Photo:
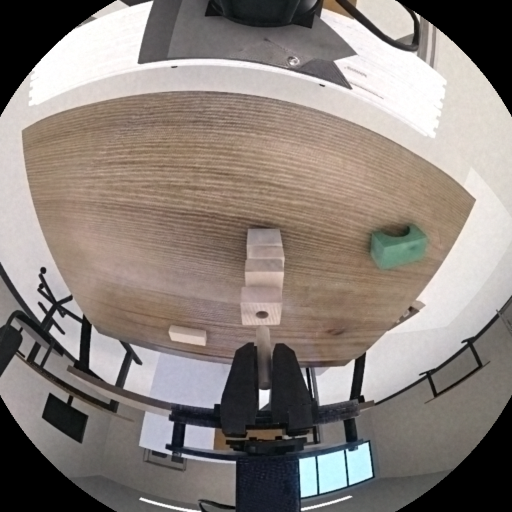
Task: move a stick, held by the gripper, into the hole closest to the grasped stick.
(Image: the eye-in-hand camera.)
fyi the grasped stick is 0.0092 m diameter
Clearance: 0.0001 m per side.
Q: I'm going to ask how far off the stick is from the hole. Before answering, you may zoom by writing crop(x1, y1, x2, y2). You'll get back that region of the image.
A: crop(190, 290, 290, 390)
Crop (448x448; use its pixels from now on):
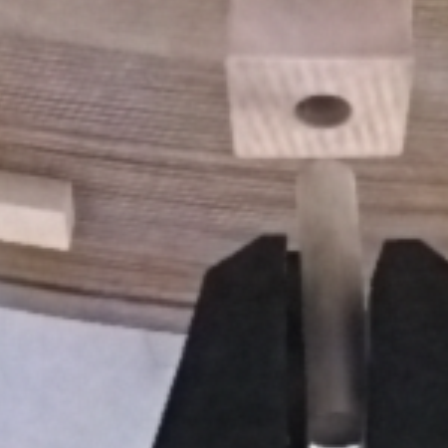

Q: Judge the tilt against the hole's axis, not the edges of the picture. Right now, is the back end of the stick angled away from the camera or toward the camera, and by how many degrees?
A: Toward the camera, 15 degrees

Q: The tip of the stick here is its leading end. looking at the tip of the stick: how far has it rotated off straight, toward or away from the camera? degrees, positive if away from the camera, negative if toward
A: +15°
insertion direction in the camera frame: [0.01, -0.60, 0.80]

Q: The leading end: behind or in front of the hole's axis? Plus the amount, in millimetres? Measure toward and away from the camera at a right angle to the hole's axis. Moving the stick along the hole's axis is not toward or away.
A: 0 mm
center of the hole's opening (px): [323, 113]
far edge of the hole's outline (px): [323, 129]
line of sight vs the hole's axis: 54°
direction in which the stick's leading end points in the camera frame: [0.00, -0.37, 0.93]
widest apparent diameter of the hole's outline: 57 px
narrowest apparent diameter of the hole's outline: 33 px

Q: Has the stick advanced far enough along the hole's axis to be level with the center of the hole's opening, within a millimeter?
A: no
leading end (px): [325, 178]
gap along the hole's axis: 13 mm
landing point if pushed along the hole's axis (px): [324, 113]
